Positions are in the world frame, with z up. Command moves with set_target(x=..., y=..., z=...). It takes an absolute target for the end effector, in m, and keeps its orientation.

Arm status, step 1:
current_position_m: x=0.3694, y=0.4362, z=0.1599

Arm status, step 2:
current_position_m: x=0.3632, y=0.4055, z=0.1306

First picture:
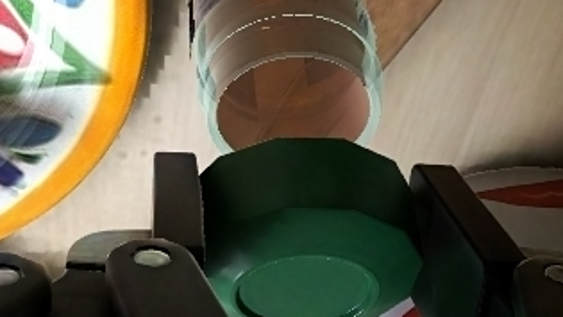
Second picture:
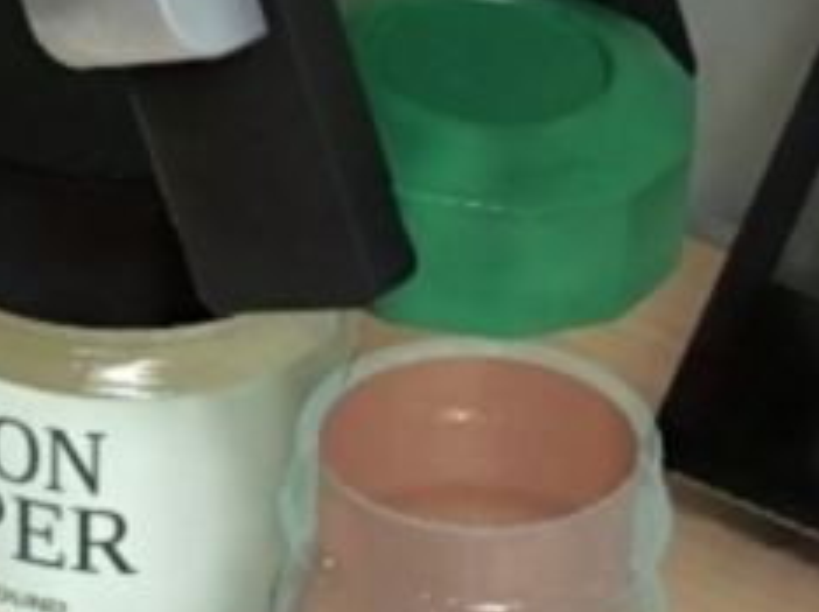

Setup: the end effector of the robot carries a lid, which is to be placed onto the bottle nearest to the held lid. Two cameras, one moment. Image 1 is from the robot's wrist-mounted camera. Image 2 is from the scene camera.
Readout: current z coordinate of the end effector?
0.1306 m
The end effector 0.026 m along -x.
set_target(x=0.3372, y=0.4055, z=0.1306)
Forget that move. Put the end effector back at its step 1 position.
set_target(x=0.3694, y=0.4362, z=0.1599)
